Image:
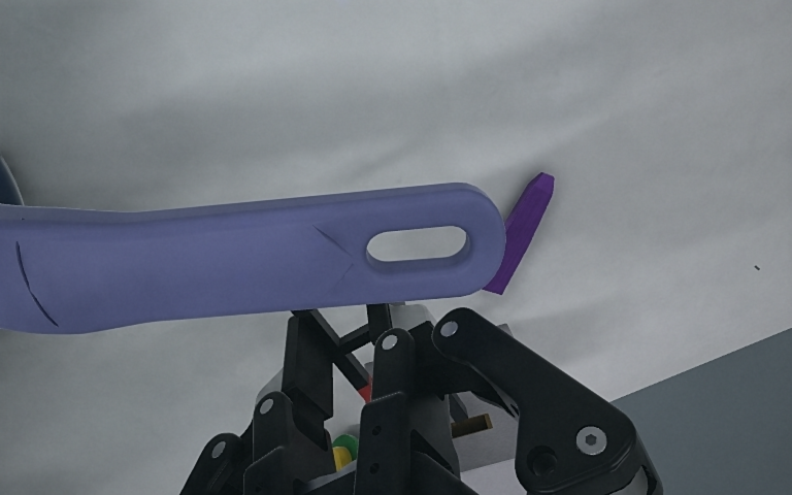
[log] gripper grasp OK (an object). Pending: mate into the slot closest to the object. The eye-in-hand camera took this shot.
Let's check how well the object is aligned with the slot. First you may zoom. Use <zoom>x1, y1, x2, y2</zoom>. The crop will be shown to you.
<zoom>290, 230, 550, 490</zoom>
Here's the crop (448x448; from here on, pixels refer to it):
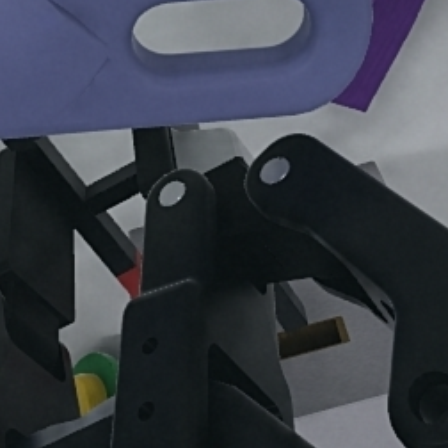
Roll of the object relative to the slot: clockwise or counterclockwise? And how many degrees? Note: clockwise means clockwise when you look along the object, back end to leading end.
clockwise, 1 degree
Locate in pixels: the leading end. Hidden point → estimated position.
(251, 341)
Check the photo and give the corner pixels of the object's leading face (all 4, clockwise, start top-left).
(196, 355), (303, 304), (309, 325), (198, 377)
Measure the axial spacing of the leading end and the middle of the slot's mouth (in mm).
5.6 mm
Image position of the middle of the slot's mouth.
(277, 347)
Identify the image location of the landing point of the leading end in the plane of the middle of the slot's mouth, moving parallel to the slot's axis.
(256, 355)
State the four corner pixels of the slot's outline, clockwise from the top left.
(215, 351), (334, 318), (342, 342), (218, 375)
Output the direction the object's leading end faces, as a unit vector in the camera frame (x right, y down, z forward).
[0.51, 0.77, 0.38]
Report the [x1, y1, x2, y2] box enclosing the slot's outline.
[215, 318, 342, 375]
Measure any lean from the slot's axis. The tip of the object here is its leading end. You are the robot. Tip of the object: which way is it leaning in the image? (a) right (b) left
a
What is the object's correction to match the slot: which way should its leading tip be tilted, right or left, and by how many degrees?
Left, 14 degrees
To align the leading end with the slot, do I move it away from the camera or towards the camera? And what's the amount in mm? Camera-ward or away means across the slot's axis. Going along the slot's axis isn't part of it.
away, 0.2 mm
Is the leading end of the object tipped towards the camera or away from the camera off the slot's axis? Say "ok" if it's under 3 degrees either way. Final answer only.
towards
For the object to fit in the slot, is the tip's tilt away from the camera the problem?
No
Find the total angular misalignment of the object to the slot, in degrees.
14 degrees
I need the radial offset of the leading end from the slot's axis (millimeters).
5.9 mm
